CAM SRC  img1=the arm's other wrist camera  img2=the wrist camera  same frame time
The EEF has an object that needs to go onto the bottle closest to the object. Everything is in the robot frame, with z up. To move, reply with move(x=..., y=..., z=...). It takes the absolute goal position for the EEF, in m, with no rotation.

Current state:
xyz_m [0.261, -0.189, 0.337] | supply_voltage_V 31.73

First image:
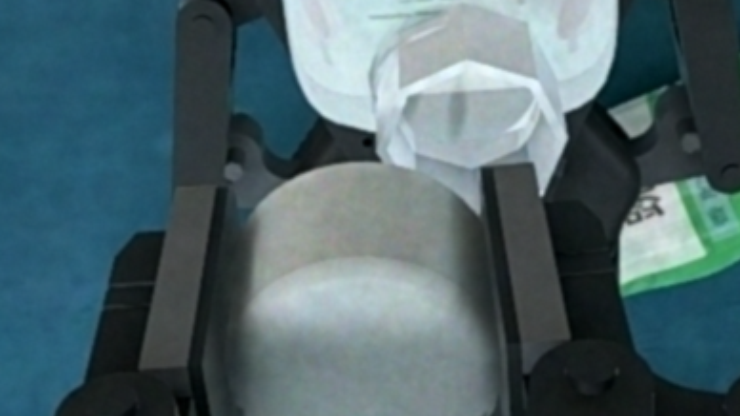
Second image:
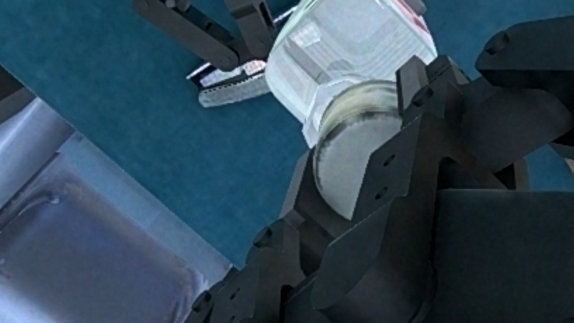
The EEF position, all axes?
[0.261, -0.189, 0.337]
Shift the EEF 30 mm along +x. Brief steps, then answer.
Now at [0.261, -0.189, 0.337]
Move by [0.030, 0.000, 0.000]
x: 0.261 + 0.030 = 0.291
y: -0.189 + 0.000 = -0.189
z: 0.337 + 0.000 = 0.337
Answer: move(x=0.291, y=-0.189, z=0.337)
